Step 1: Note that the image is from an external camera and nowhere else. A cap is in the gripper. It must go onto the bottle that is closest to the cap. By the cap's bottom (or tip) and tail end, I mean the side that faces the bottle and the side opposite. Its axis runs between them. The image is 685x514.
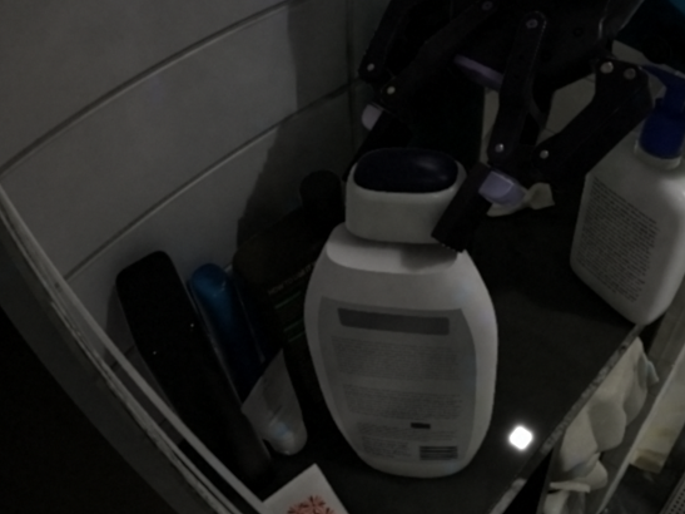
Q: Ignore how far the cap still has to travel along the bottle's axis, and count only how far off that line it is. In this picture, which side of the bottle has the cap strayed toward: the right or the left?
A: It has strayed toward the right.
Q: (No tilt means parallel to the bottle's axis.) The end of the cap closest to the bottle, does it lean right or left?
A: It leans right.
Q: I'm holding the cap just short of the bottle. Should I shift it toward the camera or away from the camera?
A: I should shift it toward the camera.
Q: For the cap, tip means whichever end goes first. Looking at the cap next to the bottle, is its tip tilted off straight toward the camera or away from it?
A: Its tip is tilted off away from the camera.
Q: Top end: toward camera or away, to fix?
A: away
